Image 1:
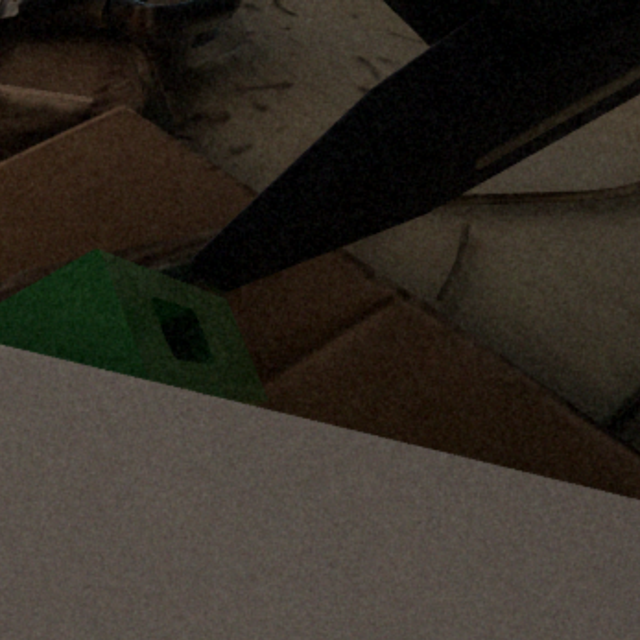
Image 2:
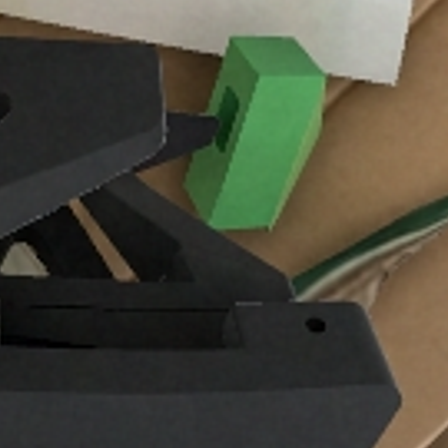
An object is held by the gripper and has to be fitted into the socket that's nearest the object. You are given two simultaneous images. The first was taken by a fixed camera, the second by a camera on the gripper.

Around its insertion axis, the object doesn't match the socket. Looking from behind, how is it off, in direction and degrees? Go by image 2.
Clockwise by 11°
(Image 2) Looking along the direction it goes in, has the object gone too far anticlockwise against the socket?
No
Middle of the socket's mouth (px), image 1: (184, 332)
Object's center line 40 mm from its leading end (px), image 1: (526, 77)
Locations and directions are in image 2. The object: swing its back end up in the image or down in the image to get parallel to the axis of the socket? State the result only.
Up
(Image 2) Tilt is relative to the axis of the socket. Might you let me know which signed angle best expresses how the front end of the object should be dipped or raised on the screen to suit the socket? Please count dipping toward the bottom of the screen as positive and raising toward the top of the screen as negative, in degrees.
+7°
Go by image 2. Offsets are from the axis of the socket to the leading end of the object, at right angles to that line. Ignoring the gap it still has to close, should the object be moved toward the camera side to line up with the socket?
No
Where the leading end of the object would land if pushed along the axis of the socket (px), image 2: (233, 129)
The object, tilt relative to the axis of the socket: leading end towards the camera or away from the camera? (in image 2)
Away
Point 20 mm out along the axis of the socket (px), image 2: (149, 119)
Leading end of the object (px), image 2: (215, 130)
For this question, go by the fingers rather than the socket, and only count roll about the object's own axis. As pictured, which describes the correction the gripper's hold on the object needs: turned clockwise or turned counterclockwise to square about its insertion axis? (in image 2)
It needs to be turned counterclockwise.
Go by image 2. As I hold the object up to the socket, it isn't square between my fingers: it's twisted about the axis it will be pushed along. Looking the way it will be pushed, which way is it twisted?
Clockwise
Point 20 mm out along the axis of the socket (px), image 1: (336, 259)
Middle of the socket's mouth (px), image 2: (225, 119)
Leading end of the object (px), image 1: (201, 279)
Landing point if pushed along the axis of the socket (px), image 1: (169, 296)
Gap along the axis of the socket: 4.7 mm
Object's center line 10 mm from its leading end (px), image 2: (178, 135)
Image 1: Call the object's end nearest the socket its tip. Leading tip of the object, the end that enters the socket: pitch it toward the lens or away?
Away
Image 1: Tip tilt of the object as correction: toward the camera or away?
As correction, the tip should be tilted 5° away from the camera.
